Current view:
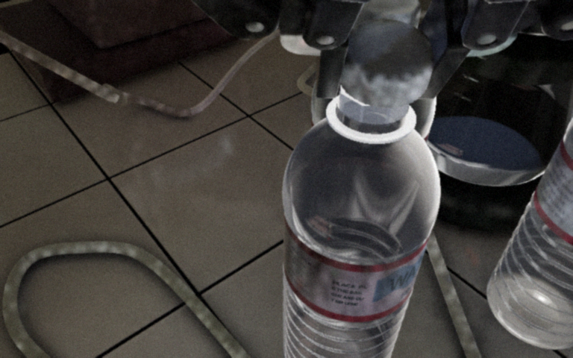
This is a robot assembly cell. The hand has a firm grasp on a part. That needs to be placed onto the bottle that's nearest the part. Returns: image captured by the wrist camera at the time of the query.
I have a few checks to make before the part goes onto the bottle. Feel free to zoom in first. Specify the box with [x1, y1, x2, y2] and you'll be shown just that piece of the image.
[340, 0, 480, 140]
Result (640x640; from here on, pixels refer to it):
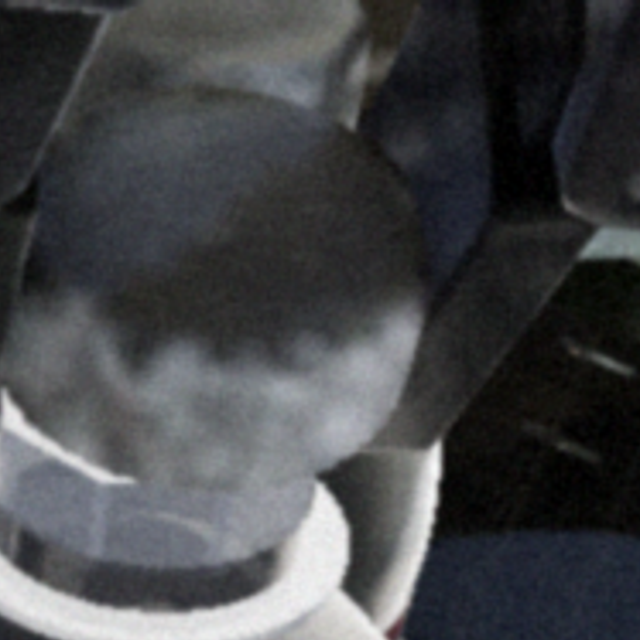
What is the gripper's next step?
Tilt the part's rear end 3.1° left and 14.1° away from the camera, pivoting on its lower end. Move the part 2 mm left and 2 mm away from the camera. Then slide it straight on.
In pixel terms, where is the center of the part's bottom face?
x=191, y=340
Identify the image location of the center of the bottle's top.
x=158, y=399
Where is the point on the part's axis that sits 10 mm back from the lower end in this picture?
x=217, y=231
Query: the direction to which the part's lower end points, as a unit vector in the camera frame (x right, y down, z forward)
[0.00, 0.54, 0.84]
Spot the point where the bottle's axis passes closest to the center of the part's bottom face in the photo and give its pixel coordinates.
x=169, y=324
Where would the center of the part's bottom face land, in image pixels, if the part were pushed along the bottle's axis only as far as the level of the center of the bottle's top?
x=179, y=415
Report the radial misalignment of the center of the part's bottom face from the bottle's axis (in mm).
3 mm
